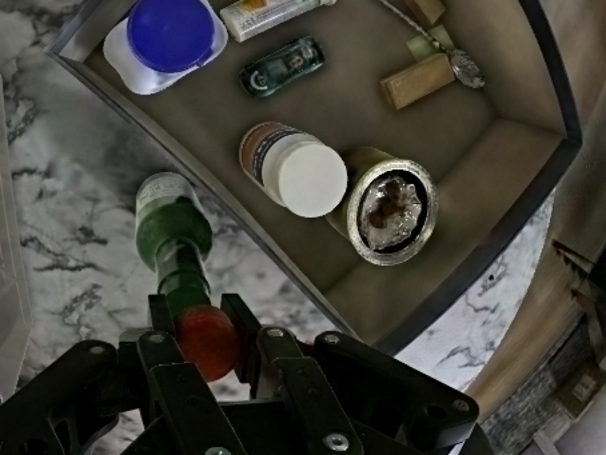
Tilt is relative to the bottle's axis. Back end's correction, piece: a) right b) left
b
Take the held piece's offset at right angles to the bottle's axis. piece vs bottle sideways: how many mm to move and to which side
3.3 mm, left
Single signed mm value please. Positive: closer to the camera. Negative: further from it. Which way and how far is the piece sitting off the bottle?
4.2
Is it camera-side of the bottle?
Yes.
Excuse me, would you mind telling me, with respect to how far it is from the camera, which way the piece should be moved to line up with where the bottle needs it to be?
Farther from the camera
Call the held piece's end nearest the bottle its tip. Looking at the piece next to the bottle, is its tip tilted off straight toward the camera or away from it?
Its tip is tilted off away from the camera.
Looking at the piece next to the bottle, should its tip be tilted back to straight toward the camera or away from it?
Its tip should be tilted back toward the camera.
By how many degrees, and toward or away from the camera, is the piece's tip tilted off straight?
7 degrees, away from the camera.
